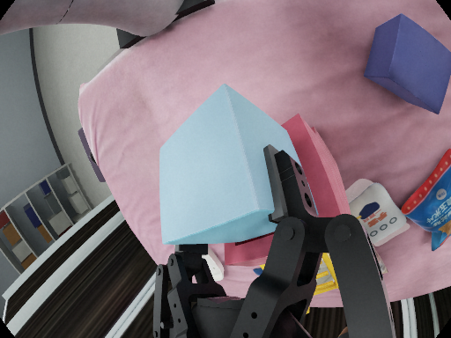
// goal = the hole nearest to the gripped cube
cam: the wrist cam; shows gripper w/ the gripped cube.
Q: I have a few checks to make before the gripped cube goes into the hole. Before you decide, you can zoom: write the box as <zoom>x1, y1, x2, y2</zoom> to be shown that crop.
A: <zoom>140, 88, 390, 338</zoom>
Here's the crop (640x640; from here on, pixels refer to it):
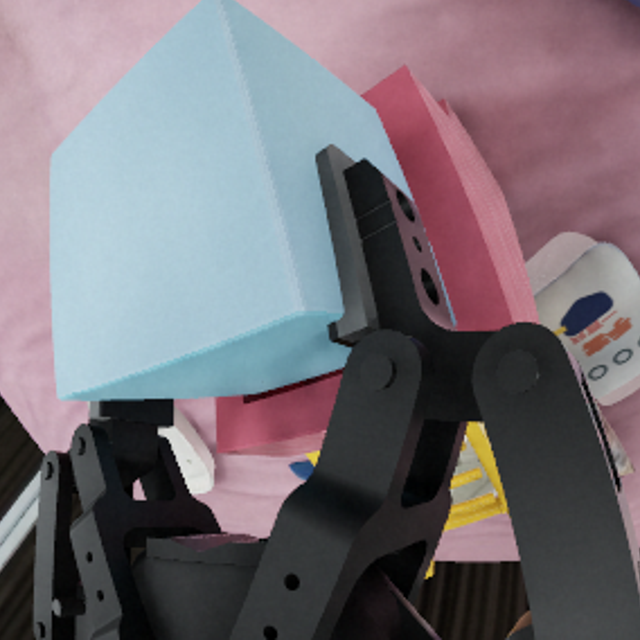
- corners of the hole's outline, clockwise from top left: (231,227), (383,129), (448,333), (243,404)
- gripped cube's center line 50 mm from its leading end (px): (196,223)
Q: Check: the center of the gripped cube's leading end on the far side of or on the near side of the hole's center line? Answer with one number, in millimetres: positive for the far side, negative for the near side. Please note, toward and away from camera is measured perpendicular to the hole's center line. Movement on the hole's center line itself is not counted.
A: -4.4
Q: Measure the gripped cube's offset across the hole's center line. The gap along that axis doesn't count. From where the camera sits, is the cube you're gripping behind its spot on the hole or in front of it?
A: In front
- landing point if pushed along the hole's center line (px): (330,264)
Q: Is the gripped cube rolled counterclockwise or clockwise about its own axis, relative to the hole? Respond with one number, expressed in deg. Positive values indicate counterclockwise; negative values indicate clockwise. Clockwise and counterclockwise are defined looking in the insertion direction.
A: -1
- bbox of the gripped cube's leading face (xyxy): [218, 108, 458, 394]
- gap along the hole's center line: 7.4 mm
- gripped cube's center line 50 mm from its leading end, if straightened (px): (191,191)
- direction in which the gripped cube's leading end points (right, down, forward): [0.70, 0.23, 0.67]
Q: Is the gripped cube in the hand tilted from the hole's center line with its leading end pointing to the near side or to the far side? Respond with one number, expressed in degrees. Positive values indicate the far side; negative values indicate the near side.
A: 8
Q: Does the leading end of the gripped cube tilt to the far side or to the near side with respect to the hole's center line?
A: far side
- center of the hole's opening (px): (316,269)
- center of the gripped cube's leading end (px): (317,257)
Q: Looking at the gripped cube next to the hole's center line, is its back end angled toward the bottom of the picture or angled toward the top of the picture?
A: down
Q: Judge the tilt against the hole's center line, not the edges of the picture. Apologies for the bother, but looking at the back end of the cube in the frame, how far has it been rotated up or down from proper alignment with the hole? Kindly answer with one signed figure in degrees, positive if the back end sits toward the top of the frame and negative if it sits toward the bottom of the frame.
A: -7°
